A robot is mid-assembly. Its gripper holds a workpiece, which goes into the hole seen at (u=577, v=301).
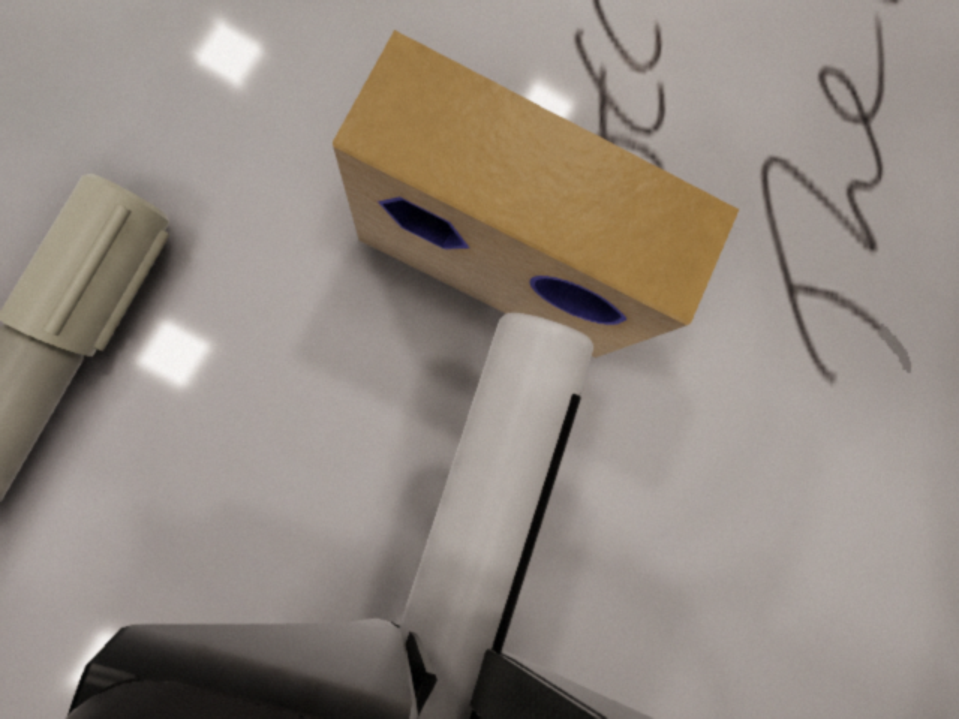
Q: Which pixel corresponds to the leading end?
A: (548, 325)
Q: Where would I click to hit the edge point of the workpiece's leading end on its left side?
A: (502, 311)
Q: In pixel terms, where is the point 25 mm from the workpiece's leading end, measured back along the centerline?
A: (504, 463)
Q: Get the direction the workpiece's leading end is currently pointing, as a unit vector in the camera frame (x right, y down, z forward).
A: [0.31, -0.95, 0.05]
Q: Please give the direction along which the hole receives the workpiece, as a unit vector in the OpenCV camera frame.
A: [0.43, -0.89, 0.15]
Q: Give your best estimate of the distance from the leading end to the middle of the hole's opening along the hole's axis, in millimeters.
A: 11.9
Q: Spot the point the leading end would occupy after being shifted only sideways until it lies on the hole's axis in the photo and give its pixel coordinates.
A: (553, 352)
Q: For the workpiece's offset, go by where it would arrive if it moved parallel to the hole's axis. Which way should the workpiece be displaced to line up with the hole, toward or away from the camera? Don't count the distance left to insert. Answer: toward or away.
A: away
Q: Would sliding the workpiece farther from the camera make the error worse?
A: No
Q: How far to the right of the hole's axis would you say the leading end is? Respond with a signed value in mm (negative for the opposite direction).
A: -3.0
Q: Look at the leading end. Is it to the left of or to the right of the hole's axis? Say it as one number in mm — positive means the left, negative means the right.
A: 3.0
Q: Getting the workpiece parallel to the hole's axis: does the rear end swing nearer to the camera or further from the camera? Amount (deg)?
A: 6° nearer
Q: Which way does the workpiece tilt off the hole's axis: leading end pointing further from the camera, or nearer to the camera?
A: nearer
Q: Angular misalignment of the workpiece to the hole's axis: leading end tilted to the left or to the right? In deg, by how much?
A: 7° left
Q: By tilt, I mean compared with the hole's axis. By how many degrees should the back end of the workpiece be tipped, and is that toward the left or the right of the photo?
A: 7°, toward the left.
